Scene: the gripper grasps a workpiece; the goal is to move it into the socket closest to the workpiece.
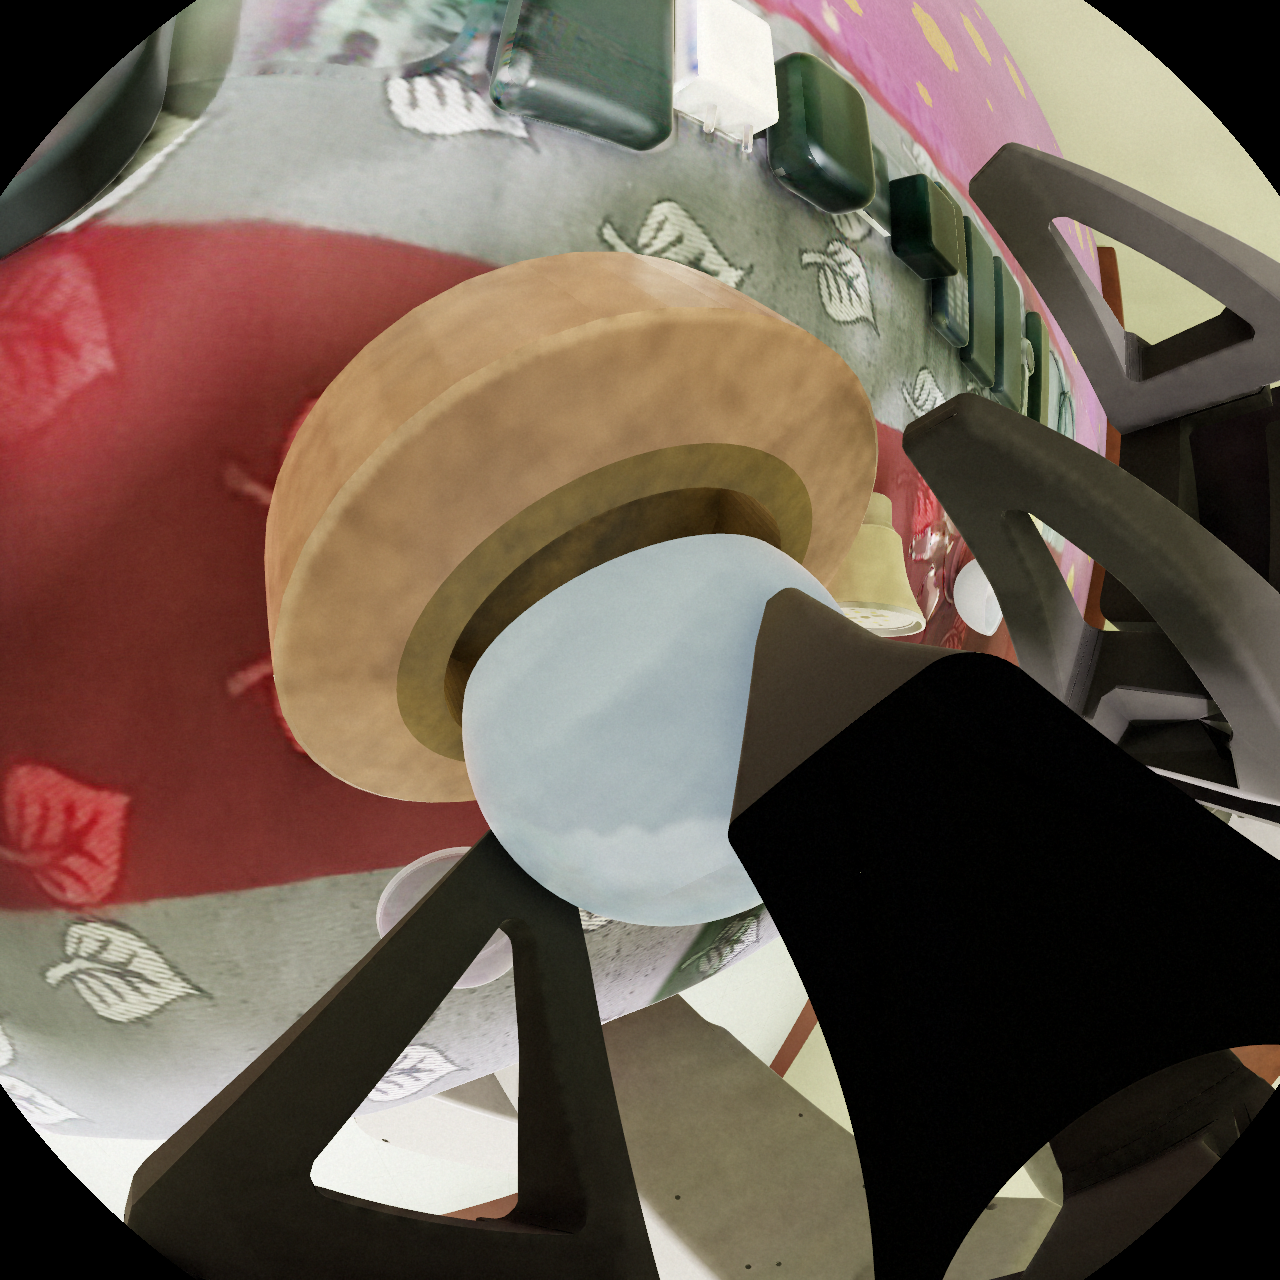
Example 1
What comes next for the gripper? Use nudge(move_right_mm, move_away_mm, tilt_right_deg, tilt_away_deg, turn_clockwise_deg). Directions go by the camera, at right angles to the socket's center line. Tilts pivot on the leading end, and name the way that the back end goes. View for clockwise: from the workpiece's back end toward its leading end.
nudge(0.4, 0.4, 5, -1, 0)

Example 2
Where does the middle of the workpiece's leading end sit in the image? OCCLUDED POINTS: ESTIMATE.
(637, 658)

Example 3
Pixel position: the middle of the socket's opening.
(627, 638)

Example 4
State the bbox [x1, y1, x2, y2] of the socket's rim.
[445, 487, 780, 743]

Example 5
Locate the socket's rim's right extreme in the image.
(781, 541)

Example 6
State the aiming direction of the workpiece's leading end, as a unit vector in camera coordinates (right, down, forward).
[-0.41, -0.80, 0.45]

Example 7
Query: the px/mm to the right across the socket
6.1

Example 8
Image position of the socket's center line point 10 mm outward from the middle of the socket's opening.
(657, 685)

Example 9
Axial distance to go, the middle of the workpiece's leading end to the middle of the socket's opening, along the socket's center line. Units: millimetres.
4 mm

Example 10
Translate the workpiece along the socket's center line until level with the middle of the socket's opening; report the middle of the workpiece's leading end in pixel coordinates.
(624, 638)

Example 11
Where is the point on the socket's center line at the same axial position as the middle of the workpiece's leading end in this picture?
(639, 657)
